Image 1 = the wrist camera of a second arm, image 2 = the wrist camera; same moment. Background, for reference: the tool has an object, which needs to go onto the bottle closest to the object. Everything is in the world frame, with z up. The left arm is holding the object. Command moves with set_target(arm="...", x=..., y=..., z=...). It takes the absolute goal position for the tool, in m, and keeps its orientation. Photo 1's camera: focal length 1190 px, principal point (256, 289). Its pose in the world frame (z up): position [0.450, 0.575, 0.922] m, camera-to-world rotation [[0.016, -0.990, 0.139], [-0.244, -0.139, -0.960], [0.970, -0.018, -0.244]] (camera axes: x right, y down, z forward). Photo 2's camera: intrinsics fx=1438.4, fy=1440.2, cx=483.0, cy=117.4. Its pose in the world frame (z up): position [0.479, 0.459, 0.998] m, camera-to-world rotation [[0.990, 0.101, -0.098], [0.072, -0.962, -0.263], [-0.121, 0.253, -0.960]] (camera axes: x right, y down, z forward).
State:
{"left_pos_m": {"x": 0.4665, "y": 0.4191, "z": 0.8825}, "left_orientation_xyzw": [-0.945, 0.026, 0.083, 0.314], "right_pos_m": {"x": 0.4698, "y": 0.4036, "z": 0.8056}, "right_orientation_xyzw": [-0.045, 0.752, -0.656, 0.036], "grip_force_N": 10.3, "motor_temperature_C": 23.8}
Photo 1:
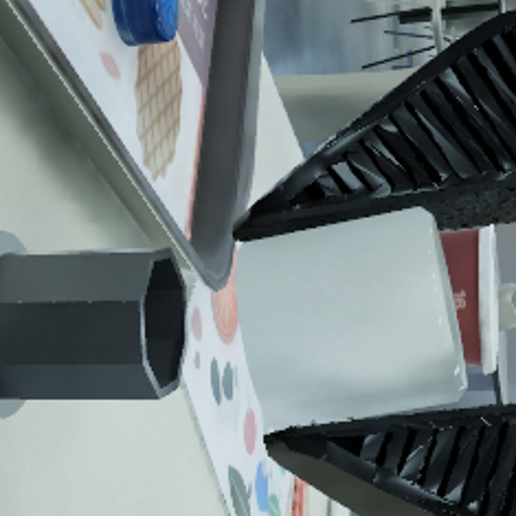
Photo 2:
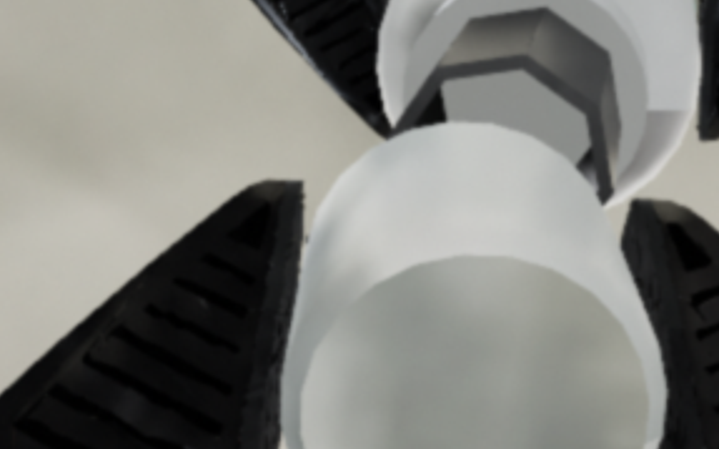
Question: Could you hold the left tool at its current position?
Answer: set_target(arm="left", x=0.4665, y=0.4191, z=0.8825)
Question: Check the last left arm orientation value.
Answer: [-0.945, 0.026, 0.083, 0.314]
